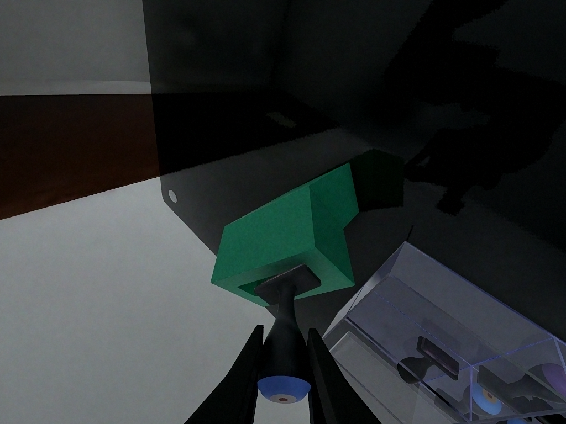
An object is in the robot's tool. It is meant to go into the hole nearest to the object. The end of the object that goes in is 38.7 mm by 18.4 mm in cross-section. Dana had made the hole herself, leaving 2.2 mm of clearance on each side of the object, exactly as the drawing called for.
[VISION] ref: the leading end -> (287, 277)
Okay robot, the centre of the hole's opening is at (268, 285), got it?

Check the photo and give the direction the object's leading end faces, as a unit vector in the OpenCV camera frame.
[0.04, -0.56, 0.83]
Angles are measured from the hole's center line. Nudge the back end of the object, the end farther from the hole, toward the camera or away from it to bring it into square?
Away from it
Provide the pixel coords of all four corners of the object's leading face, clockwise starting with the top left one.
(260, 281), (303, 261), (315, 272), (272, 291)
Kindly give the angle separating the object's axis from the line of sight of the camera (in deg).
51
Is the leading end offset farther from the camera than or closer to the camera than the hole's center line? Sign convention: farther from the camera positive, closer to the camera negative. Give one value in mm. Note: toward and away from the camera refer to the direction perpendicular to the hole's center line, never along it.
-27
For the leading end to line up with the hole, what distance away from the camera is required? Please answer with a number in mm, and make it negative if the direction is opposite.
27
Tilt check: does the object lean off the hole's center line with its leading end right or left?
right
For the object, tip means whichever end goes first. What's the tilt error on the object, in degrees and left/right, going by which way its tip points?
2° right
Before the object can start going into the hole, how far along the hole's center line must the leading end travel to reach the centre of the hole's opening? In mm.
6 mm
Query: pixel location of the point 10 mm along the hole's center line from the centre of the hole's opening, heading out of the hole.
(267, 299)
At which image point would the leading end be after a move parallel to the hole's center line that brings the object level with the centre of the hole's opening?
(287, 269)
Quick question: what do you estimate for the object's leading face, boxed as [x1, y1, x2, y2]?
[260, 261, 315, 291]
